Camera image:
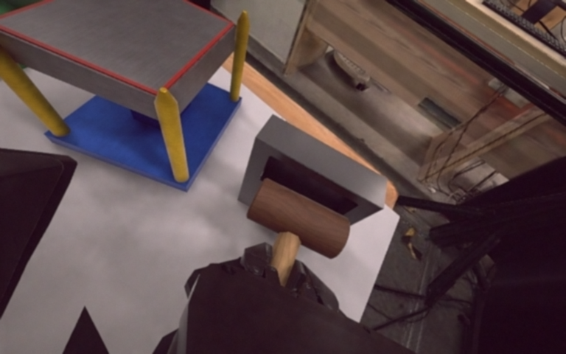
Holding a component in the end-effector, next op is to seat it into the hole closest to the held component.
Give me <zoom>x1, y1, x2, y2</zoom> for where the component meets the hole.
<zoom>220, 110, 400, 290</zoom>
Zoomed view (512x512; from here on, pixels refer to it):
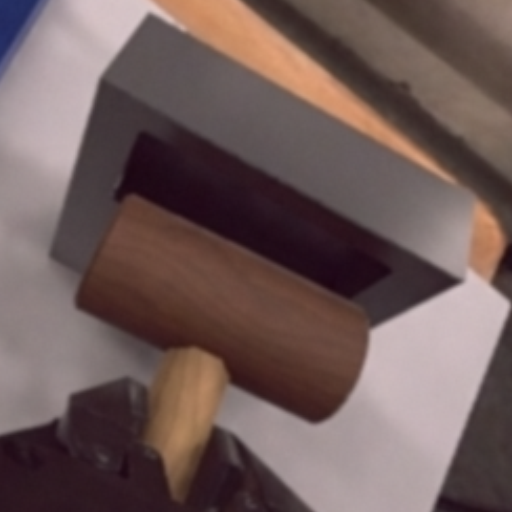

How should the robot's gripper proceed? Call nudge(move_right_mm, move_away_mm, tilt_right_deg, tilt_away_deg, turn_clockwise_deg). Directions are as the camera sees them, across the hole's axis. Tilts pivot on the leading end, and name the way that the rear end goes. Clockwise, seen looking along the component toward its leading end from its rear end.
nudge(-2.6, -4.1, 0, -9, 2)

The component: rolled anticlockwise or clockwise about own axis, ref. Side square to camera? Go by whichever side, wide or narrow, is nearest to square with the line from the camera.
Clockwise

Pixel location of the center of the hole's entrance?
x=240, y=231

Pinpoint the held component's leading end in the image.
x=241, y=253

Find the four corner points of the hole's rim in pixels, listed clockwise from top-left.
x=140, y=128, x=396, y=270, x=323, y=316, x=110, y=198

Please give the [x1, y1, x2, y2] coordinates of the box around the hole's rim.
[110, 128, 396, 316]

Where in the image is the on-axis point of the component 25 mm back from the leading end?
x=210, y=329

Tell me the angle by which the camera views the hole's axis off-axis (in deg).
56

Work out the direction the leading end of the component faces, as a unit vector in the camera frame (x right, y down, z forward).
[0.39, -0.81, 0.44]

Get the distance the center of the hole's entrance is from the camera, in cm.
17.6 cm

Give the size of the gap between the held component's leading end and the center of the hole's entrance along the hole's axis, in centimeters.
0.47

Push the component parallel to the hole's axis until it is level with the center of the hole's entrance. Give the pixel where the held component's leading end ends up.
x=246, y=241
